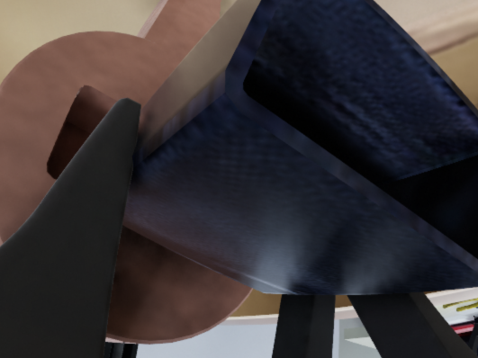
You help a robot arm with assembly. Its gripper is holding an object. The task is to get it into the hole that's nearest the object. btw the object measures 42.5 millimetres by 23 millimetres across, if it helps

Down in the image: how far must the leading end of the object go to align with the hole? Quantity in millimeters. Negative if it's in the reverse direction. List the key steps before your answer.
Leading end at (205, 207), hole at (151, 168)
Gap along the axis ≈ 8.5 mm
Pushed straight in, it lands at (183, 217)
Its miss has a component of 58.2 px down in the image
Scale that way ≈ 4.58 px/mm
Offset = 58.2 / 4.58 = 12.7 mm
So: -12.7

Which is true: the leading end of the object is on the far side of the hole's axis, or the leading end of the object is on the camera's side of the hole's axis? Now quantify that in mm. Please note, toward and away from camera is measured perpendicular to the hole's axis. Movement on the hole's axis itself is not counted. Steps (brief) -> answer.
Leading end at (205, 207), hole at (151, 168)
Gap along the axis ≈ 8.5 mm
Pushed straight in, it lands at (183, 217)
Its miss has a component of 2.0 px away from the camera
Scale that way ≈ 3.64 px/mm
Offset = 2.0 / 3.64 = 0.5 mm
So: far side, 0.5 mm

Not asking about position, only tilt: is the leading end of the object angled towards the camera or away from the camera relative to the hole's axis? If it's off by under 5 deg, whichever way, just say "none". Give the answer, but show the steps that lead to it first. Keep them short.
If it were straight, the object would be seen about 40° from end-on
It's seen about 27° from end-on
Its tail end leans 40 - 27 = 13° towards the camera, so its leading end points away from the camera
So: away

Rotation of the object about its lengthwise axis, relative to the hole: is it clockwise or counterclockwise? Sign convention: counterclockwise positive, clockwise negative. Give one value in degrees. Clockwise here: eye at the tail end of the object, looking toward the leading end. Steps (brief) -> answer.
Across its leading end, its midline runs from (184, 258) to (224, 160)
Matched to the hole, that would run from (192, 261) to (218, 156)
So it's rolled about 8° clockwise
So: -8

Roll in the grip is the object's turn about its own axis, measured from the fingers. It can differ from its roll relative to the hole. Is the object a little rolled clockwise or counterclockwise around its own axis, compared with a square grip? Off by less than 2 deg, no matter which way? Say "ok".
clockwise

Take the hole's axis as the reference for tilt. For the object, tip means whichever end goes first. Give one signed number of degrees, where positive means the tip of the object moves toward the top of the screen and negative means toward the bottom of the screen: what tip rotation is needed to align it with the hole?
-2
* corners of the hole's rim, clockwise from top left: (82, 81), (232, 164), (223, 250), (42, 173)
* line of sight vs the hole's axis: 36 deg
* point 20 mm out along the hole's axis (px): (204, 130)
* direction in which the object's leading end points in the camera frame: [-0.54, 0.32, 0.78]
